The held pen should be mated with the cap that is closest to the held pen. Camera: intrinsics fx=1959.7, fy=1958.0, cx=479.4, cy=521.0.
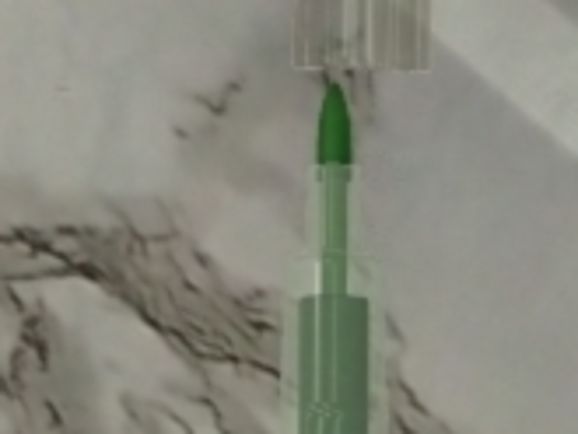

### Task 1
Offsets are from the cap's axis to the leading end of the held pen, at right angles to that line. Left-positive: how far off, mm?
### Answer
2.0 mm
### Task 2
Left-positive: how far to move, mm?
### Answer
-2.0 mm
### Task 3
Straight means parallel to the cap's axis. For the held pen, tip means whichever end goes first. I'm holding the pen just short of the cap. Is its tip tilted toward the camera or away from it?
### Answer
Away from the camera.
